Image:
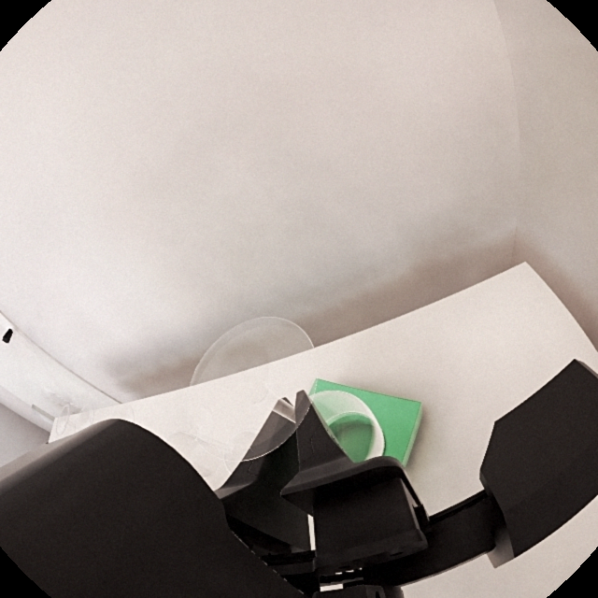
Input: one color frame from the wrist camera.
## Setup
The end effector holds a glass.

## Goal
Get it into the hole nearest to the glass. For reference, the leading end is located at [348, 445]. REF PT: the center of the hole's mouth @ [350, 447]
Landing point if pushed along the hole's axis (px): [356, 450]
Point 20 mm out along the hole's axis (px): [344, 443]
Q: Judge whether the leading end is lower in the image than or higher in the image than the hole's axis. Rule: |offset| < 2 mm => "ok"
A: Lower
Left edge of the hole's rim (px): [318, 451]
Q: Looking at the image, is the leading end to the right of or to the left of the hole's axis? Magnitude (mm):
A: Right, 4.3 mm
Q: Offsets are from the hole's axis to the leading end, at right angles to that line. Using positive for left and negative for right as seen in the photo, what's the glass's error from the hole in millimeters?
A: -4.3 mm
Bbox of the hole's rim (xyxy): [318, 414, 385, 480]
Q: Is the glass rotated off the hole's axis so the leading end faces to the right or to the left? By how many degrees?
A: Right, 1°
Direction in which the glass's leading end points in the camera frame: [0.43, 0.61, 0.67]
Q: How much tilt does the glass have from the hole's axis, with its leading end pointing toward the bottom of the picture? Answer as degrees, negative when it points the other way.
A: -1
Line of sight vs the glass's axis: 18°
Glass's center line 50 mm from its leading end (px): [326, 433]
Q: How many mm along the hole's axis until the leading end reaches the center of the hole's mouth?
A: Hard to tell at this size: about 9 to 34 mm. A closer look would settle it.
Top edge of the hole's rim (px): [348, 415]
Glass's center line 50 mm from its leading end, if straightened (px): [327, 432]
